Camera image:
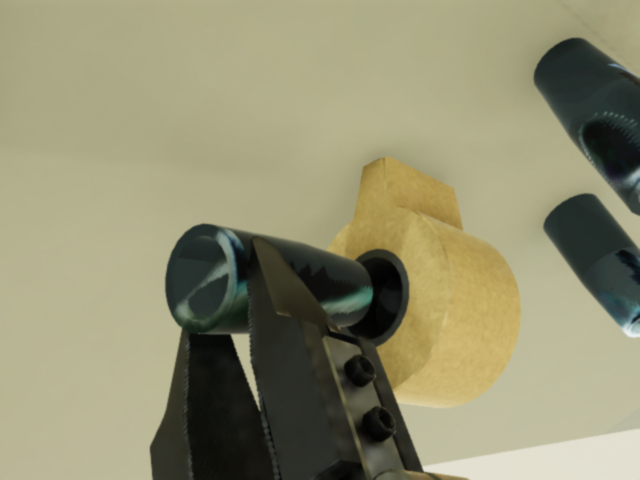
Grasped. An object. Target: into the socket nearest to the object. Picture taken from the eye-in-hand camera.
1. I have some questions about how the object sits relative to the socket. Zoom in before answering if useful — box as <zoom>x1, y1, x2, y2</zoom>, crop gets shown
<zoom>100, 100, 480, 480</zoom>
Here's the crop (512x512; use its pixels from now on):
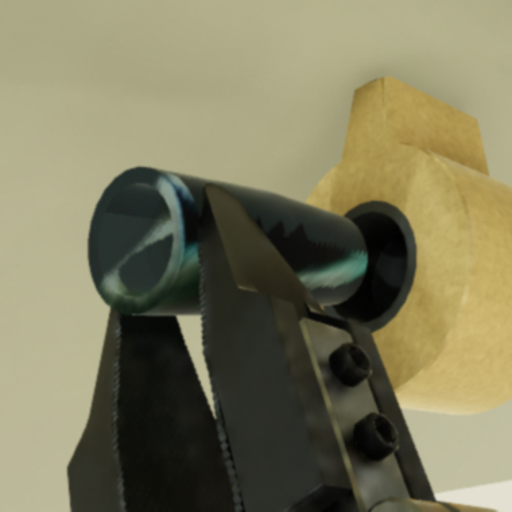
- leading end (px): (329, 259)
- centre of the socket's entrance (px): (364, 266)
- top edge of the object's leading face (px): (339, 214)
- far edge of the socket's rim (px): (328, 256)
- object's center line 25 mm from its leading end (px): (248, 251)
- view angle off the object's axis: 37 degrees
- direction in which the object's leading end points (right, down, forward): [0.63, 0.12, 0.77]
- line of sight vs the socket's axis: 46 degrees
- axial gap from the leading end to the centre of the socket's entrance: 8 mm
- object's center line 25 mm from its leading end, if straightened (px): (234, 233)
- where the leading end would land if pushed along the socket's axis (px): (356, 266)

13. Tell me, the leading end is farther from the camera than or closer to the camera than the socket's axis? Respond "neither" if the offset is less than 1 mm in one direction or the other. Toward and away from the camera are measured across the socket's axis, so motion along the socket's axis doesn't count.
farther

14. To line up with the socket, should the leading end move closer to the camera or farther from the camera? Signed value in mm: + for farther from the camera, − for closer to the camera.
-2

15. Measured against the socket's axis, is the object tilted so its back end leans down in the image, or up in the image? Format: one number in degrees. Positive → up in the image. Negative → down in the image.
-6

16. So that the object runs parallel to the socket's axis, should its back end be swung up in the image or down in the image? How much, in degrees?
6 degrees up

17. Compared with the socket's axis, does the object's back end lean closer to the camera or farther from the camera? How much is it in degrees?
11 degrees closer

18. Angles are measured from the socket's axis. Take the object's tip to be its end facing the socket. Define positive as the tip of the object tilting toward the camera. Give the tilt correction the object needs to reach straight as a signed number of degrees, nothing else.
11
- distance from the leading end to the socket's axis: 2 mm
